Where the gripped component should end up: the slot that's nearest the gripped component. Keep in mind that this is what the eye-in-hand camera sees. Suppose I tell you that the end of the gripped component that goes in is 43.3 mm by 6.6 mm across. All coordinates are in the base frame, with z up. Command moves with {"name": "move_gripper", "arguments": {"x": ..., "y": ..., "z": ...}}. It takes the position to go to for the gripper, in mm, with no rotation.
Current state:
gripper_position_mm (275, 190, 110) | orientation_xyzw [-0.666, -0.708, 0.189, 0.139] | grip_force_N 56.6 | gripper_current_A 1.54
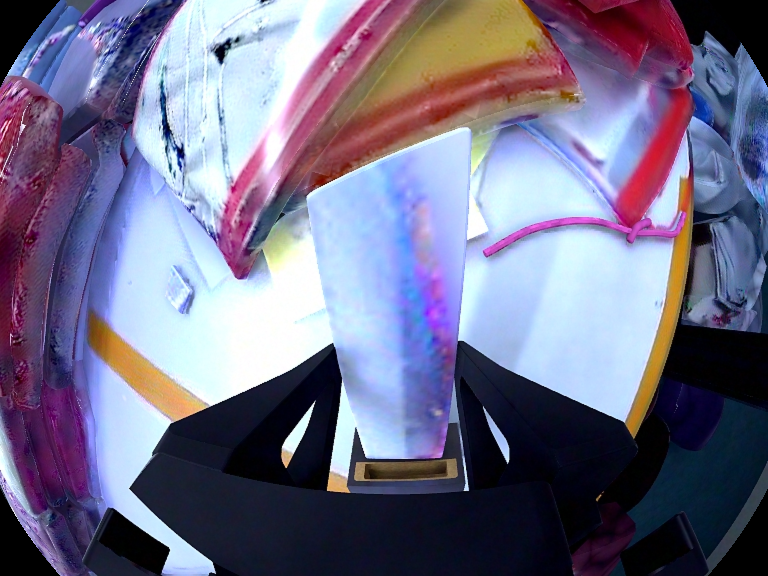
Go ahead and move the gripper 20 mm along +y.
{"name": "move_gripper", "arguments": {"x": 275, "y": 210, "z": 110}}
